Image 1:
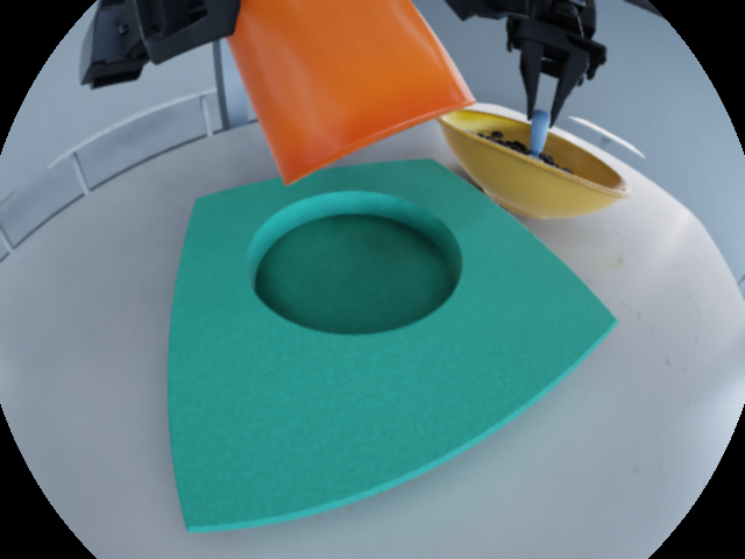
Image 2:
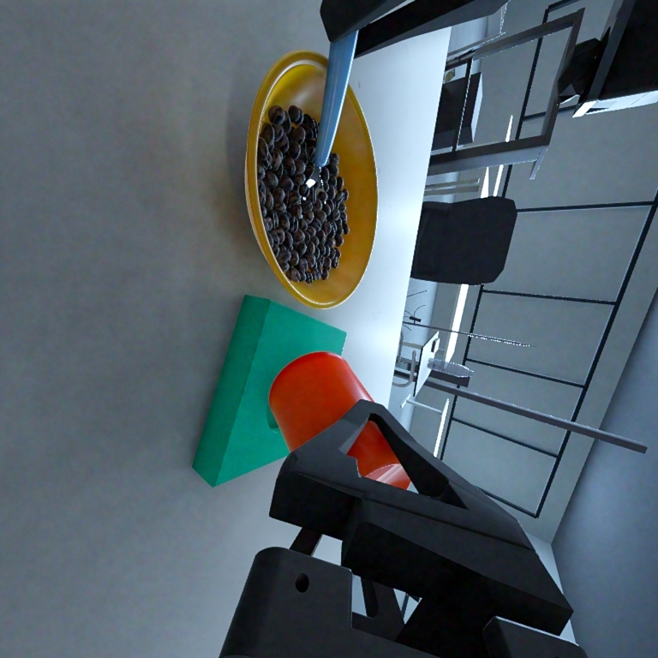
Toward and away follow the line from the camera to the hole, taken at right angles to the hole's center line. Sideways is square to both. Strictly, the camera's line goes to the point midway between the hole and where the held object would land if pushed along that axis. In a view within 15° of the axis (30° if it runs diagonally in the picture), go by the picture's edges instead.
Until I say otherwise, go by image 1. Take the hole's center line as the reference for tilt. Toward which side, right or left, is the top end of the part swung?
left
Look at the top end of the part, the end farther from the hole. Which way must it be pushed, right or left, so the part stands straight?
Right
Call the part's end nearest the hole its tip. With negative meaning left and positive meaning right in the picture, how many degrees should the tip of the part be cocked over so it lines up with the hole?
-27°
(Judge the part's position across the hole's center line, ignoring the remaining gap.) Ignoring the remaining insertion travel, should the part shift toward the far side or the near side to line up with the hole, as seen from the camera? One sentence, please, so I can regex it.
It should shift toward the near side.
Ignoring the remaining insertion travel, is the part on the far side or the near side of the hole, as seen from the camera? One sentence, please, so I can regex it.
It is on the far side.
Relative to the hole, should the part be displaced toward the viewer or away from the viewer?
Toward the viewer
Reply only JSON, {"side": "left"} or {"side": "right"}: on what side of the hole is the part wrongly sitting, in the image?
{"side": "right"}
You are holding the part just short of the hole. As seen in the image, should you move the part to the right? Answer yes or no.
No
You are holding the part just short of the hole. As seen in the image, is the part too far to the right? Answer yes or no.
Yes
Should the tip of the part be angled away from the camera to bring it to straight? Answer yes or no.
yes
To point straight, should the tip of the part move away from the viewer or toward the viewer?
away
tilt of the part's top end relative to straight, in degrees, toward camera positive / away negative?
-18°
